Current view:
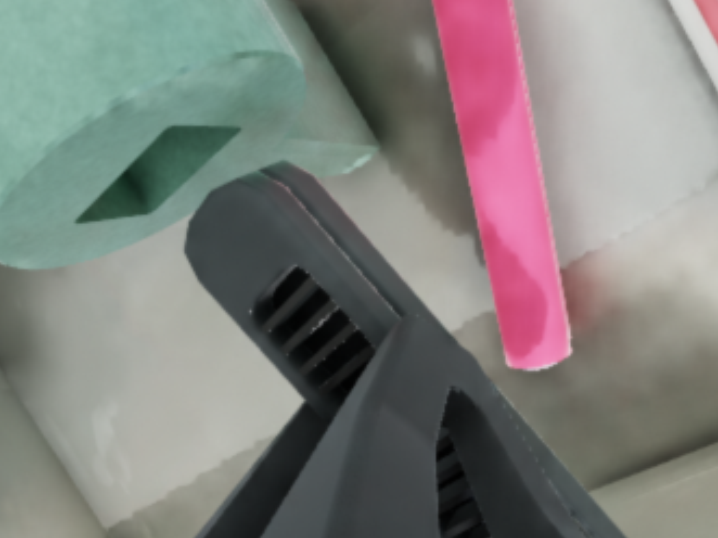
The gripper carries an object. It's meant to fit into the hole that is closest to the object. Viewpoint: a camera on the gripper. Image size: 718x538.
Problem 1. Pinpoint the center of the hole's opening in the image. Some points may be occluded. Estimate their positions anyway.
[159, 175]

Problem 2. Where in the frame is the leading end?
[225, 194]

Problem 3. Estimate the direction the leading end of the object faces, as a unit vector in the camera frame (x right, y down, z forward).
[-0.66, -0.75, -0.09]

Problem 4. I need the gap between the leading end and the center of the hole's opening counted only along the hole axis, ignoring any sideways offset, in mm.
9 mm

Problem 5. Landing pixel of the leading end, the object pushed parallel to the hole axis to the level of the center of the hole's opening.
[193, 142]

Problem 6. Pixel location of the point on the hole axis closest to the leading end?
[190, 224]

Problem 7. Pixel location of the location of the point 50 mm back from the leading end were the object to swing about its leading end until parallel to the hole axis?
[390, 460]

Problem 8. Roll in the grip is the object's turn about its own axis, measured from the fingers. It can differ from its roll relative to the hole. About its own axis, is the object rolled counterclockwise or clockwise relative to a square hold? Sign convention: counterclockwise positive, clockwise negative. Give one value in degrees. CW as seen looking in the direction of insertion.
4

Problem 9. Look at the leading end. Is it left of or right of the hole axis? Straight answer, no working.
Right

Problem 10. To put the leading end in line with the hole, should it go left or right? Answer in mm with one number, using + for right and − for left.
-7

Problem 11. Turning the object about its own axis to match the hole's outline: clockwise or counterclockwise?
Clockwise

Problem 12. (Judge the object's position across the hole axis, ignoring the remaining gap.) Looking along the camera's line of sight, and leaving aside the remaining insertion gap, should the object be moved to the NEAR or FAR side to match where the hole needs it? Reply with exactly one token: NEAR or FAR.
FAR

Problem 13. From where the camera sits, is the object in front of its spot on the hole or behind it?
in front

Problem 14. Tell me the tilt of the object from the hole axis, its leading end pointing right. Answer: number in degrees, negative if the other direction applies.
-10

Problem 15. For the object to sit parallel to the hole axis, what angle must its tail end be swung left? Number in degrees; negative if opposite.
10
